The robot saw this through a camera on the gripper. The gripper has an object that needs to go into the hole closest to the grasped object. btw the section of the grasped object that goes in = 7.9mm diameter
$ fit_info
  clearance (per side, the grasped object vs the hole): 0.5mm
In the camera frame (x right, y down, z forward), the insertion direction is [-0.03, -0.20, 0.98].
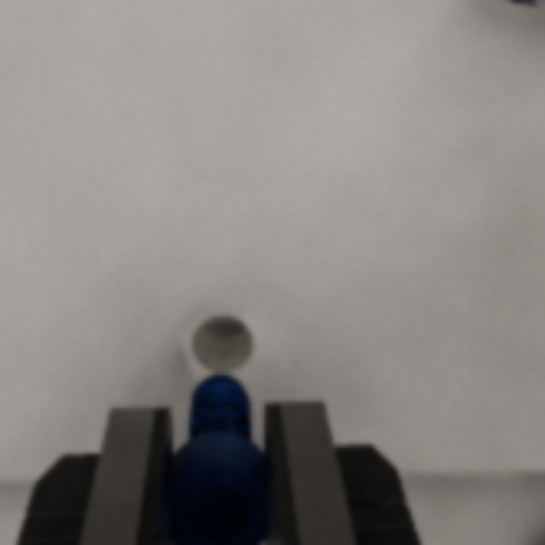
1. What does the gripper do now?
Shift the object 2 mm toward the camera. Then slide it straight in.
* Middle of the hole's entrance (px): [222, 344]
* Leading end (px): [220, 401]
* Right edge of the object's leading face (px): [249, 402]
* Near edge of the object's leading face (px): [222, 374]
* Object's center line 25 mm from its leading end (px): [218, 501]
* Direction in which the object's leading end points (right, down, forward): [-0.05, -0.19, 0.98]
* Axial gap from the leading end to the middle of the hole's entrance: 15 mm
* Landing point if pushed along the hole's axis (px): [223, 355]
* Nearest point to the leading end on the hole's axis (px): [219, 390]
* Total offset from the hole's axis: 2 mm
